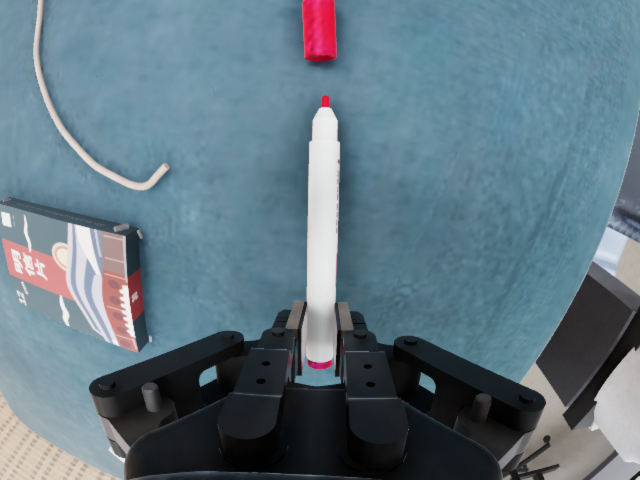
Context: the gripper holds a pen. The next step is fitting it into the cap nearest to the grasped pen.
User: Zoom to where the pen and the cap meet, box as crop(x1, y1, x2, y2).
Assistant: crop(260, 40, 410, 190)
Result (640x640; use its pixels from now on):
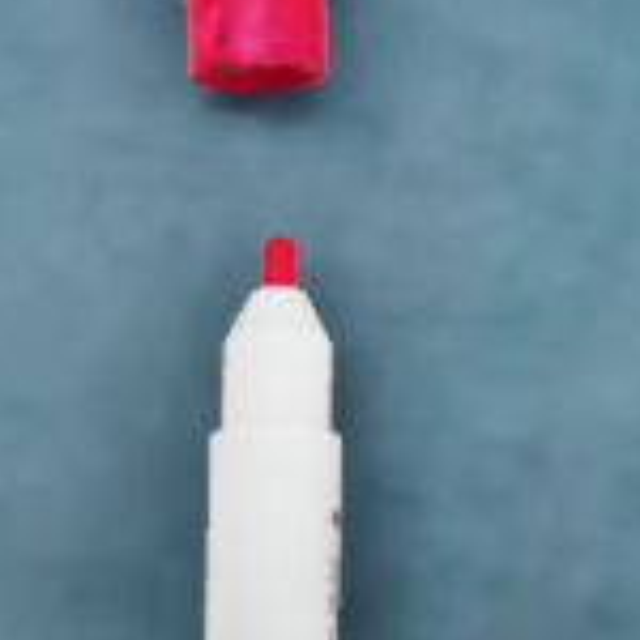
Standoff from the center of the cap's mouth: 19.2 mm
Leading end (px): (280, 237)
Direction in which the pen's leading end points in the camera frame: [0.02, -0.99, -0.11]
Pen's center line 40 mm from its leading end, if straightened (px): (292, 574)
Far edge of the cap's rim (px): (260, 89)
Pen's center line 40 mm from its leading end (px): (272, 578)
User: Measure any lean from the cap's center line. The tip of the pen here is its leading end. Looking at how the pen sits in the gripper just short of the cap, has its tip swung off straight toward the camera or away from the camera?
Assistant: Its tip has swung 16° away from the camera.
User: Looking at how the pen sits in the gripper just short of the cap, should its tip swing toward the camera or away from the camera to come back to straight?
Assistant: Its tip should swing 16° toward the camera.
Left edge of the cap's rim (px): (199, 81)
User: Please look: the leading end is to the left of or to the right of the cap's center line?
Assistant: Right
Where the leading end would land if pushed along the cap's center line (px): (273, 78)
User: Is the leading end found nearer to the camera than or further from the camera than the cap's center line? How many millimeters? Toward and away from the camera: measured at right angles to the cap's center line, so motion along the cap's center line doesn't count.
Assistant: Unclear from this view: probably between 5.0 mm nearer and 7.0 mm further. A closer look or another angle would help.
